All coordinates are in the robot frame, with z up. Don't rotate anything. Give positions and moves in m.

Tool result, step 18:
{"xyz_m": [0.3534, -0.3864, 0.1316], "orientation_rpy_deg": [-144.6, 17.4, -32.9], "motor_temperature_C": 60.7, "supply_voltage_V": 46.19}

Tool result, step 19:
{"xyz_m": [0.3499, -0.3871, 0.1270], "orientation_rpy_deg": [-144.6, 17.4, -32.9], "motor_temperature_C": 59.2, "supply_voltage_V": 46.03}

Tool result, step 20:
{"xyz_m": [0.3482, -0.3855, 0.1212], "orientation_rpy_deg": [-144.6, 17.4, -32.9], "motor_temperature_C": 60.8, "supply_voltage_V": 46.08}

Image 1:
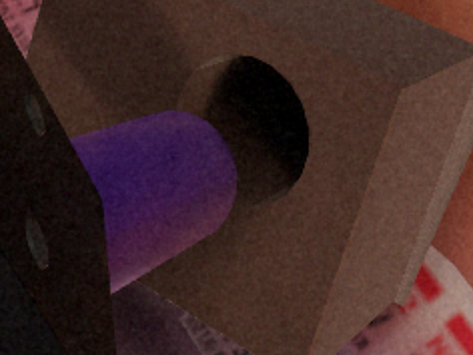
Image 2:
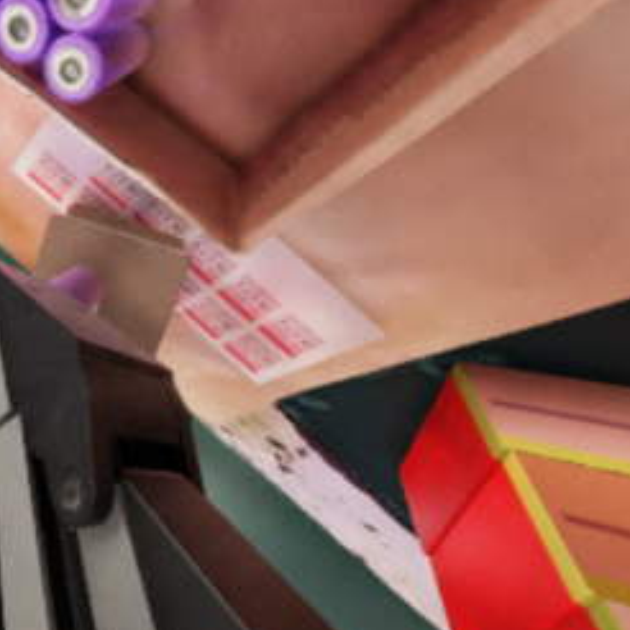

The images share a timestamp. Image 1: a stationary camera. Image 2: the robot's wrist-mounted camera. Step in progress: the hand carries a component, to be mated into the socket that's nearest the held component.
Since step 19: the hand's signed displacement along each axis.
[-0.0017, 0.0016, -0.0058]
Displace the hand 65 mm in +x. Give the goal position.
[0.4132, -0.3855, 0.1212]
